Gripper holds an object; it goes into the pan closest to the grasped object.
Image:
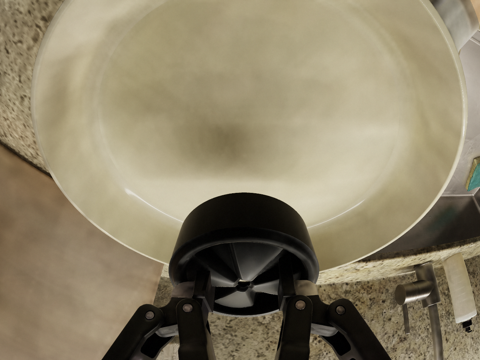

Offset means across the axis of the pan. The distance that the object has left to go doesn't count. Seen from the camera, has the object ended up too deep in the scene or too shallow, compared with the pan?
Too deep

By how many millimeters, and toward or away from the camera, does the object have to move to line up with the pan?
18.0 mm toward the camera.

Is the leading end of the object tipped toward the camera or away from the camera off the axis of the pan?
Away

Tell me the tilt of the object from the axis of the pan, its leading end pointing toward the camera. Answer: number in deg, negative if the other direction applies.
-20.3
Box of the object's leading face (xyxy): [179, 192, 308, 284]
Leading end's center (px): [243, 248]
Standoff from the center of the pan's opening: 15.1 mm

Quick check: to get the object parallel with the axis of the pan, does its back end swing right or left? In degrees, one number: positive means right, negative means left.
-2.5
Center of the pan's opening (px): [241, 213]
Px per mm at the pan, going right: 1.6
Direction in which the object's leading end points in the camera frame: [0.02, -0.47, 0.88]
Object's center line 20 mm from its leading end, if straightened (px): [241, 277]
